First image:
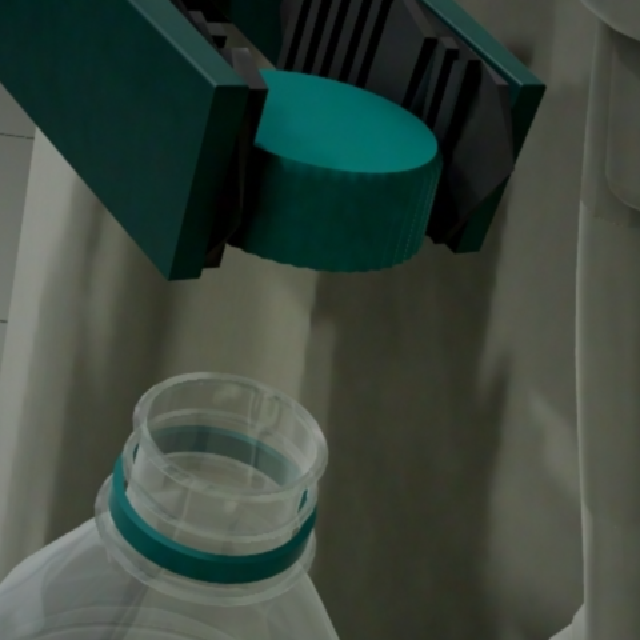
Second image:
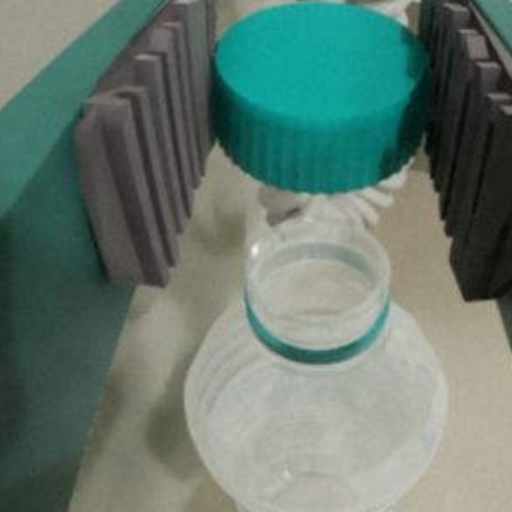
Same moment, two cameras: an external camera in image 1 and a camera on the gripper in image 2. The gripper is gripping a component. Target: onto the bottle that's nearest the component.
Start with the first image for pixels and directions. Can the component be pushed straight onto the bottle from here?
No. Swing the component's tail end 3° right and 3° closer to the camera, pivoting on its leading end. Then guide it straight on.
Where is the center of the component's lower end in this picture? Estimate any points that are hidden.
(298, 208)
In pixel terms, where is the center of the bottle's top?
(233, 429)
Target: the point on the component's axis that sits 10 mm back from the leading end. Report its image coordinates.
(315, 133)
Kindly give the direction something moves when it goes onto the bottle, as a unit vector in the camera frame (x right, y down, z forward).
[-0.27, 0.77, 0.58]
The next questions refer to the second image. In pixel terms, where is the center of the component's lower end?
(319, 116)
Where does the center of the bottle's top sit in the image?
(317, 264)
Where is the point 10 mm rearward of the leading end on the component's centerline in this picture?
(320, 62)
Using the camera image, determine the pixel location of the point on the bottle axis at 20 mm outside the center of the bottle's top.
(318, 193)
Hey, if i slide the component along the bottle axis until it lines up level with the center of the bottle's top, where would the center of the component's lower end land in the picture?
(317, 261)
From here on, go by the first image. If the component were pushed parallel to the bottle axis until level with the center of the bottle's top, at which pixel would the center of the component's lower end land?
(236, 432)
